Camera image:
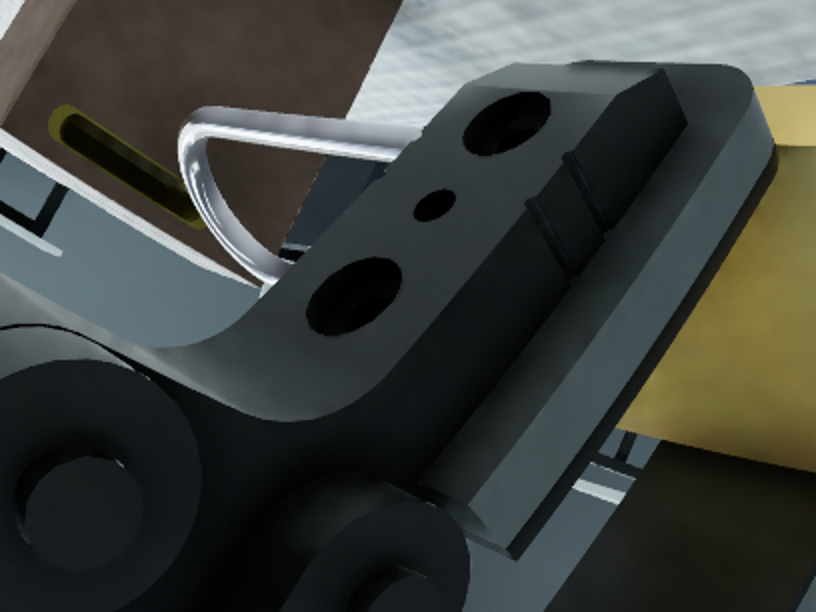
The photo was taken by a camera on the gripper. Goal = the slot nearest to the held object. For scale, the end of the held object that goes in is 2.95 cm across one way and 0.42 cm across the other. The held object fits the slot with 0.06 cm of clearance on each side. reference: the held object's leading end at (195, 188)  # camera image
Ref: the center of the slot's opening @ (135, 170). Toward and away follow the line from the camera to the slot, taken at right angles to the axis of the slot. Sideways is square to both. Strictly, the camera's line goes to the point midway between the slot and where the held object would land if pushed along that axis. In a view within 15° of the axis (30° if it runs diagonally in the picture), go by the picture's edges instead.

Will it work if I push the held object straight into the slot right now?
Not yet. Roll the held object 31° counterclockwise, as seen from its rear end. Then guide it straight in.

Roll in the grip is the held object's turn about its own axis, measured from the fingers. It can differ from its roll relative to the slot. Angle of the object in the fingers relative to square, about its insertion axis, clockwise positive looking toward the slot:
+11°

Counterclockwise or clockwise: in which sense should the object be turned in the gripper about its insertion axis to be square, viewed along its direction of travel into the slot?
Counterclockwise
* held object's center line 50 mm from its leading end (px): (430, 239)
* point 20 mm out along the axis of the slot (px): (194, 186)
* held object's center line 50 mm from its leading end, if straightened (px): (420, 245)
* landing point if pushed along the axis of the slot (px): (134, 171)
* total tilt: 2°
